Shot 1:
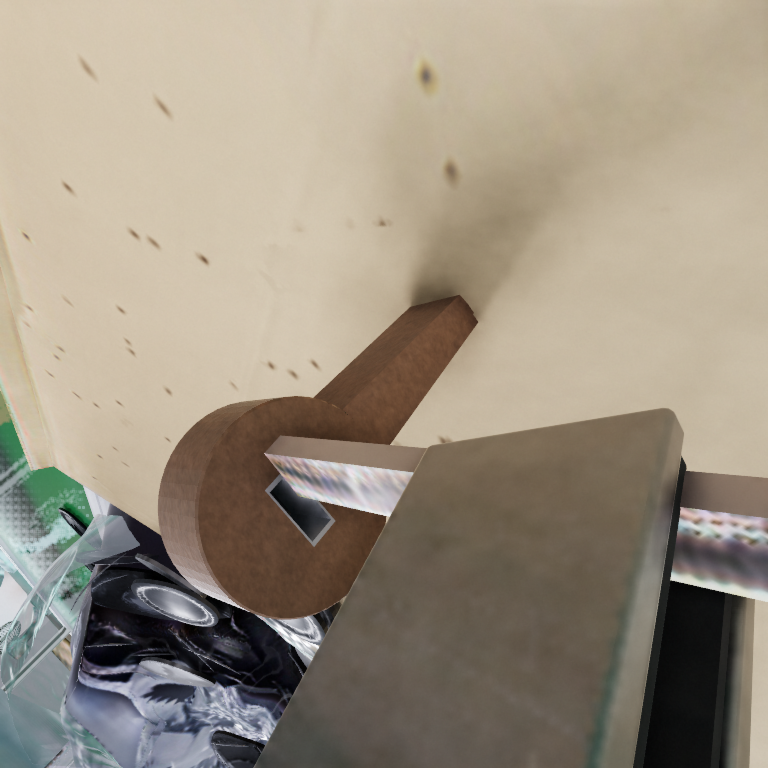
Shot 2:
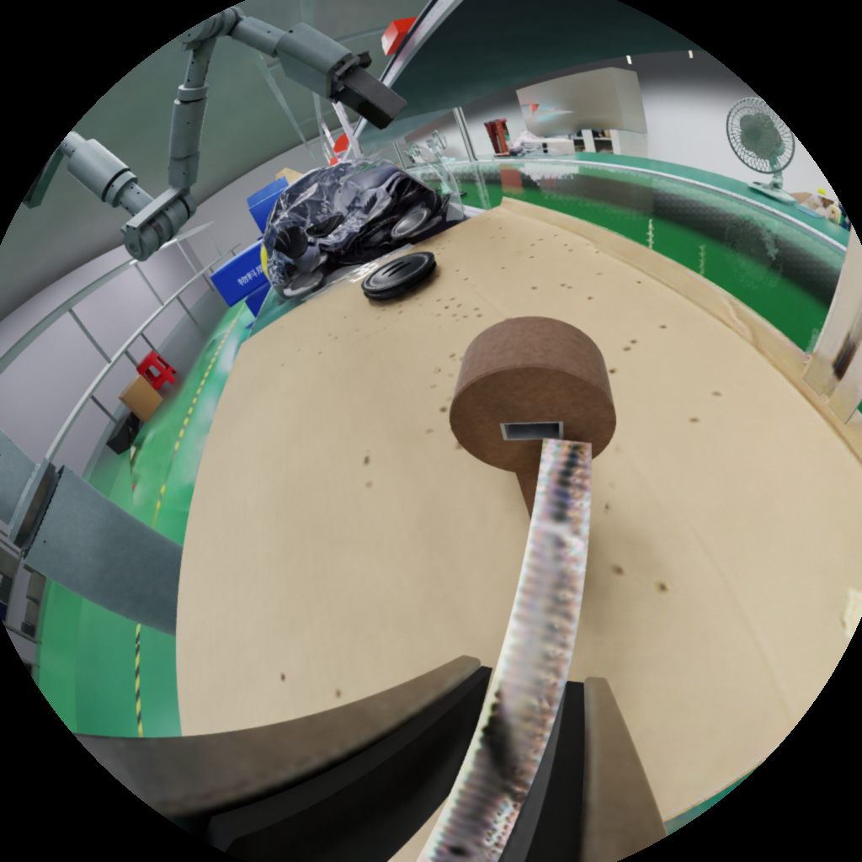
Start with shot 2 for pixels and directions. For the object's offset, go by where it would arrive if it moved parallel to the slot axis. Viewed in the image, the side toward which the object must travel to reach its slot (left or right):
Left

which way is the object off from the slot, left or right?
right

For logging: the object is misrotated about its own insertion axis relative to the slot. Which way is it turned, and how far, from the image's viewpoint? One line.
counterclockwise 2 degrees

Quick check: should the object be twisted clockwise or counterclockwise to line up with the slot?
clockwise

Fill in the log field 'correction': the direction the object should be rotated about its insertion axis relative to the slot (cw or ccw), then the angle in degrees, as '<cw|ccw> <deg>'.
cw 2

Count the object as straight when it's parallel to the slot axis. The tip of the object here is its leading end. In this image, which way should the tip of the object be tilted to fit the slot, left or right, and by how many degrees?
Left, 5 degrees

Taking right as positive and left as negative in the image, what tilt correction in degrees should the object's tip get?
-5°
